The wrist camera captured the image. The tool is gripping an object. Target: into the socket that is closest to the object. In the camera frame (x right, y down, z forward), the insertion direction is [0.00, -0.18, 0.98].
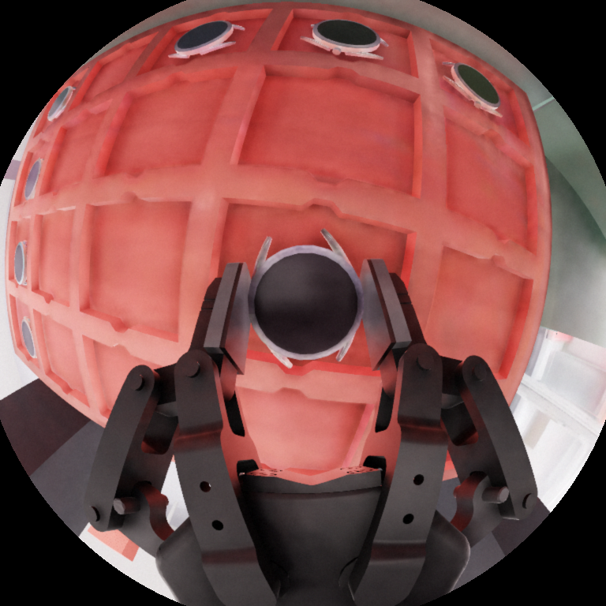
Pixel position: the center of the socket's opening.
(308, 290)

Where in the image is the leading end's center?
(305, 300)

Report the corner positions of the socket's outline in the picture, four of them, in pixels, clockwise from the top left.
(223, 188), (418, 223), (382, 384), (203, 356)

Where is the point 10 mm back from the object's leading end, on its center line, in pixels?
(306, 305)

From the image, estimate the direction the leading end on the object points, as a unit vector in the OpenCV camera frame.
[-0.01, -0.19, 0.98]

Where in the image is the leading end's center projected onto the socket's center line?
(308, 291)

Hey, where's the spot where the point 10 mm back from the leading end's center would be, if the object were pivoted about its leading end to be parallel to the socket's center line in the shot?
(305, 305)

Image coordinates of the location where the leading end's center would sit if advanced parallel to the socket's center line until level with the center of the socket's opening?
(305, 300)

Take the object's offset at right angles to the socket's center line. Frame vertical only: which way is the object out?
Toward the bottom

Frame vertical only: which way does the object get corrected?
Toward the top

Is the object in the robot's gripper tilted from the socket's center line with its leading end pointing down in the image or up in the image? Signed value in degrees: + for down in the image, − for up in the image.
-1
